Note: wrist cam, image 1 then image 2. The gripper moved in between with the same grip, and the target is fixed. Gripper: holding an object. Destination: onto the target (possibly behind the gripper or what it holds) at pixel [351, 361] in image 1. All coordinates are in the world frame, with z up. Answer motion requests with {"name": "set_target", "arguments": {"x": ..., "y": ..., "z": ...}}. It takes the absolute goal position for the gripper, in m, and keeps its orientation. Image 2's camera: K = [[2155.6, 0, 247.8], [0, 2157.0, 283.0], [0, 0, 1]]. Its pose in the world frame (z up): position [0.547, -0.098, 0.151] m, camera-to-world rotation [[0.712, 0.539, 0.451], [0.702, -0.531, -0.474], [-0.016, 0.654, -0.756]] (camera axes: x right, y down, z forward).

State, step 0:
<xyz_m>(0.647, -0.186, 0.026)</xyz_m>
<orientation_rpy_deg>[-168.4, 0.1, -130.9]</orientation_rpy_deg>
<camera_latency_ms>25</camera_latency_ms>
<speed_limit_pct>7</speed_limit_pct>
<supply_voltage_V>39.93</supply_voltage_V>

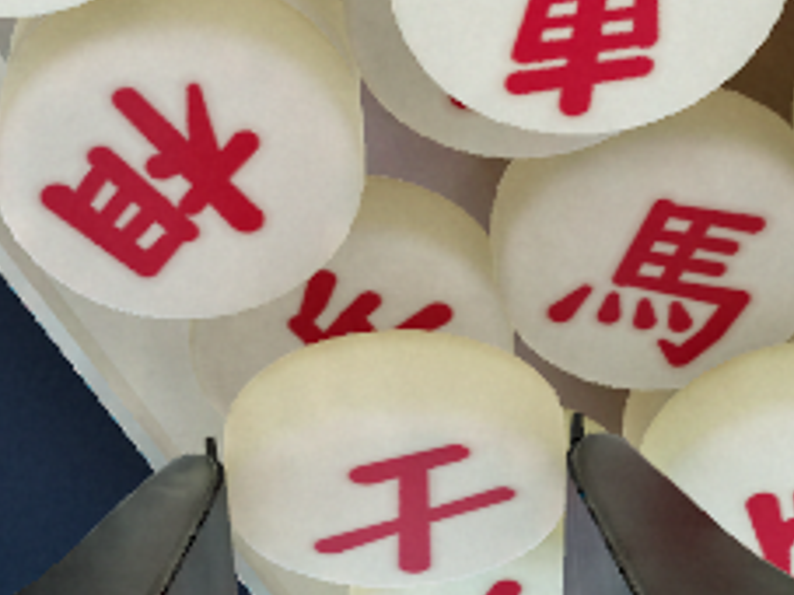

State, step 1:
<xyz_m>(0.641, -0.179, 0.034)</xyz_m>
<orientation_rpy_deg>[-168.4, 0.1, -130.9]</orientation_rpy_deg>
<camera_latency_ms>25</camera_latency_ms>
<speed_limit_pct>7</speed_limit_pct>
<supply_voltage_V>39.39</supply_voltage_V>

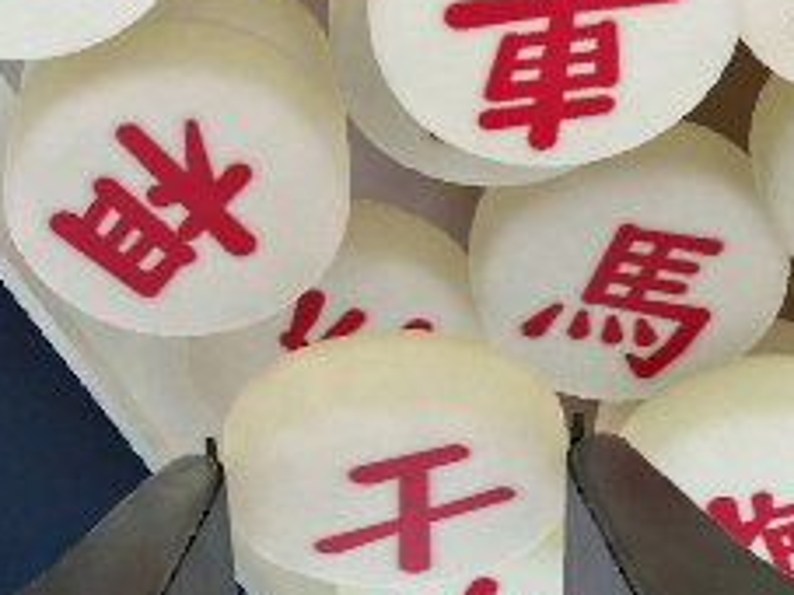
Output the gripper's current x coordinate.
0.641
